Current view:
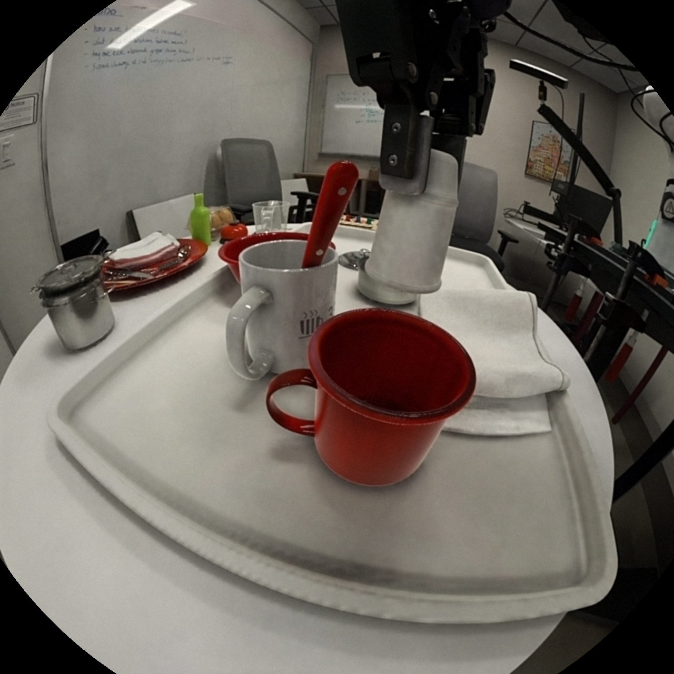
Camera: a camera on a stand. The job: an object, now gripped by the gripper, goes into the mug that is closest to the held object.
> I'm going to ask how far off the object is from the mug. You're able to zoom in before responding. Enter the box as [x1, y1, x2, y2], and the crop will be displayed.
[140, 80, 560, 500]
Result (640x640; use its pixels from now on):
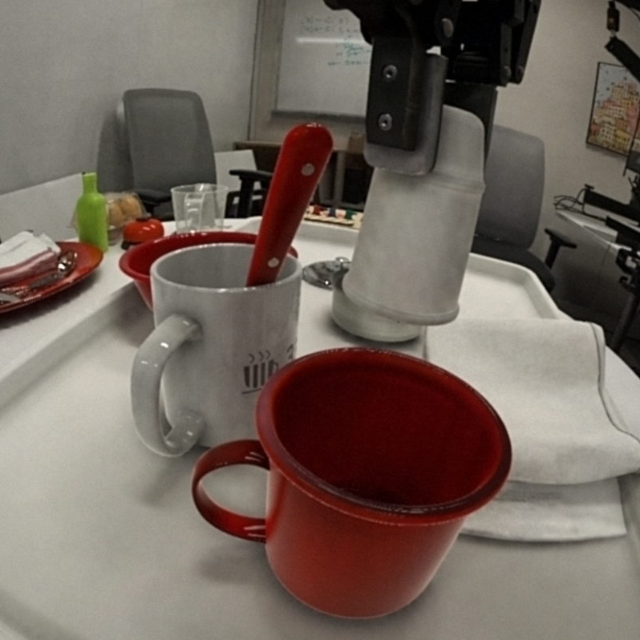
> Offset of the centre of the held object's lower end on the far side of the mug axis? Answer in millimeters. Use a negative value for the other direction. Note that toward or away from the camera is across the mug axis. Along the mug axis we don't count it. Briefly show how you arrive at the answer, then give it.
Leading end at (400, 296), mug at (390, 411)
Gap along the axis ≈ 29.2 mm
Pushed straight in, it lands at (387, 362)
Its miss has a component of 47.4 px away from the camera
Scale that way ≈ 1.41 px/mm
Offset = 47.4 / 1.41 = 33.6 mm
Answer: 33.6
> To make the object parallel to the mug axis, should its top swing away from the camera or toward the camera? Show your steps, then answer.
If it were straight, the object would be seen about 70° from end-on
It's seen about 68° from end-on
Its top leans 70 - 68 = 2° toward the camera, so its leading end points away from the camera
Answer: Away
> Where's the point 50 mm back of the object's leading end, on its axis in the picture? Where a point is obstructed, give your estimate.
(431, 168)
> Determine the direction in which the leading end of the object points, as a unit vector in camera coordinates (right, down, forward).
[-0.12, 0.79, 0.61]
